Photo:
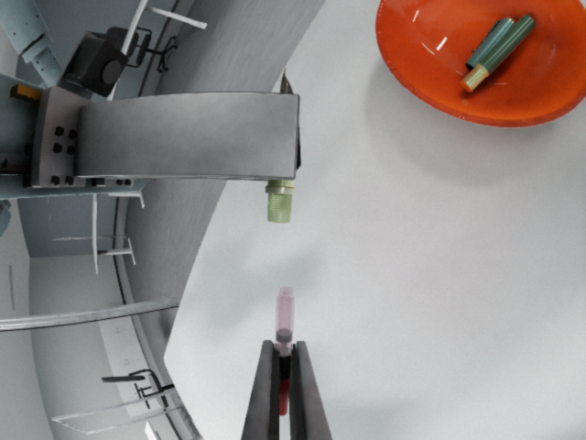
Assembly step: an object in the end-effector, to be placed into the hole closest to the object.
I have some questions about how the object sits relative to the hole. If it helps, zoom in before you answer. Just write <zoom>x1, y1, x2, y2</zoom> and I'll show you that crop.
<zoom>220, 180, 390, 350</zoom>
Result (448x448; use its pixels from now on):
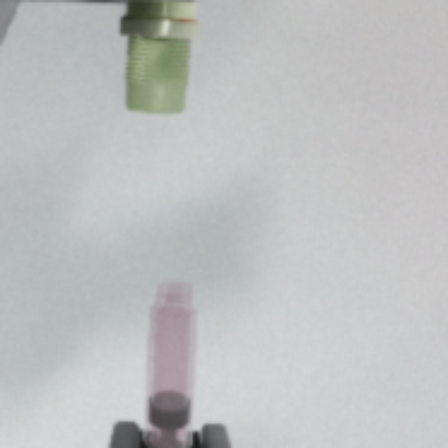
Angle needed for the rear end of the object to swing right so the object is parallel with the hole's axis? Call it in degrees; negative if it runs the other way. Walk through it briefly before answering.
Leading end at (174,287)
20 mm back along its center line: (169,403)
If it were straight, that would be at (167,403)
The difference has a component of 2.5 px right
At about 6.45 px/mm, that's 2.5 / 6.45 = 0.4 mm
Its rear end leans asin(0.4 / 20) = 1° that way, so its leading end points left
Final answer: -1
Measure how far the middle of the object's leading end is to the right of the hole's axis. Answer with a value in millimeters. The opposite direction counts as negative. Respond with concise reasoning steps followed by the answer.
Leading end at (174,287), hole at (155,110)
Gap along the axis ≈ 25.3 mm
Pushed straight in, it lands at (185,114)
Its miss has a component of 30.4 px right
Scale that way ≈ 7.19 px/mm
Offset = 30.4 / 7.19 = 4.2 mm
Final answer: 4.2
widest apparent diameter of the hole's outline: 51 px
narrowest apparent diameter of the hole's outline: 6 px
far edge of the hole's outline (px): (155,107)
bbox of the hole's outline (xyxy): [129, 107, 180, 113]
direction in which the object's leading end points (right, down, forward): [0.05, -0.99, -0.12]
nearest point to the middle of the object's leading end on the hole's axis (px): (146,279)
